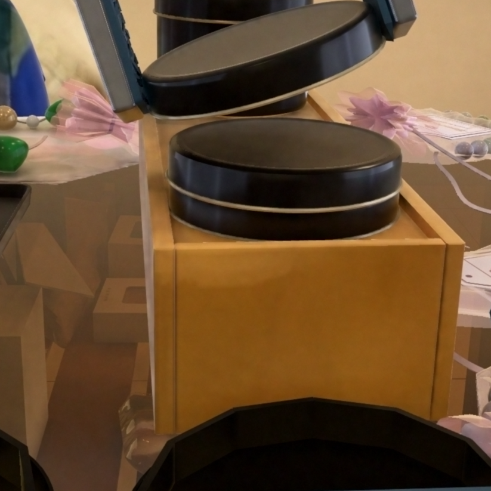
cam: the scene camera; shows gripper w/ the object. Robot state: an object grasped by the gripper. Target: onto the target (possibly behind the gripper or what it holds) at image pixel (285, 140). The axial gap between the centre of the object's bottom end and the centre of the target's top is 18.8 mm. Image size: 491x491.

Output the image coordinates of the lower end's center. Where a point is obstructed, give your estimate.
(266, 73)
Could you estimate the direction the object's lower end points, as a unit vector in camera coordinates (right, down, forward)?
[0.28, 0.89, 0.37]
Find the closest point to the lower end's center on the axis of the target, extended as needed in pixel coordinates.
(288, 73)
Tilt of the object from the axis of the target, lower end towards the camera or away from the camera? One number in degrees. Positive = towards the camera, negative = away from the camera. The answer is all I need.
-3
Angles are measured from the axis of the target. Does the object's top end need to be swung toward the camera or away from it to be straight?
The top end needs to be swung away from the camera.
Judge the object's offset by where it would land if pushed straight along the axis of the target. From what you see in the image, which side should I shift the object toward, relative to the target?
The right
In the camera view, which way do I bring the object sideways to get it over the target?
To the right
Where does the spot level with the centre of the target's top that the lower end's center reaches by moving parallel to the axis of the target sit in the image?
(264, 141)
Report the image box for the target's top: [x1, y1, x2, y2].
[168, 116, 401, 170]
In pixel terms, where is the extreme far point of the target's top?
(285, 116)
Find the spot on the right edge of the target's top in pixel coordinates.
(401, 144)
